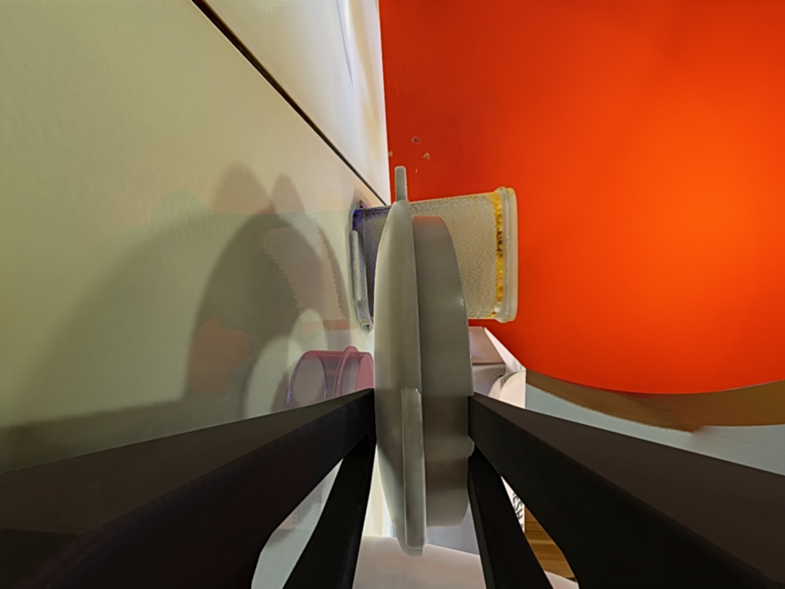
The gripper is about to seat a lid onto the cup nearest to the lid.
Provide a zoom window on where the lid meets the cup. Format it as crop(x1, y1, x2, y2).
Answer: crop(140, 150, 570, 580)
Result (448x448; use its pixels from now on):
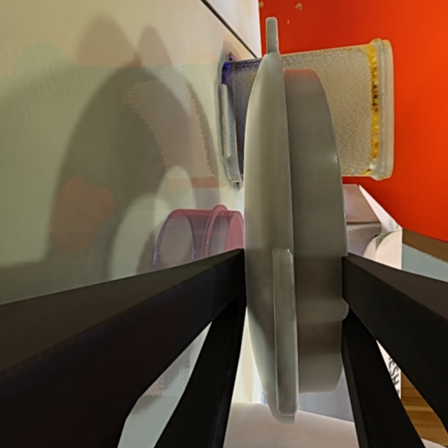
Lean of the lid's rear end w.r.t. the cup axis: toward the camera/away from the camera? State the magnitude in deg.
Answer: away, 6.7 deg
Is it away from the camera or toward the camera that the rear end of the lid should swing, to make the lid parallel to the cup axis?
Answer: toward
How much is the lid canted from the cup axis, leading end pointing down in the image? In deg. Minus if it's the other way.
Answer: +1.0
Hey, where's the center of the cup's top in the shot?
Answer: (237, 256)
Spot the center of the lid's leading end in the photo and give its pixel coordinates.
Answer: (253, 213)
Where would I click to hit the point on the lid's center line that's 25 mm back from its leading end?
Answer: (308, 212)
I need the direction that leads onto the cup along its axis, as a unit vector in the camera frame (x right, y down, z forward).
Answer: [-0.99, 0.04, 0.14]
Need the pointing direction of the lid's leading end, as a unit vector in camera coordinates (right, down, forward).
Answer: [-1.00, 0.03, 0.02]
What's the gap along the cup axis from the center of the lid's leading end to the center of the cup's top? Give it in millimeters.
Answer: 7.8 mm
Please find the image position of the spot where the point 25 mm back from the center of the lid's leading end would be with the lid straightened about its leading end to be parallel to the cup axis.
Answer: (309, 213)
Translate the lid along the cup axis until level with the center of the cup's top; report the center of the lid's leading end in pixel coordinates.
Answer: (236, 213)
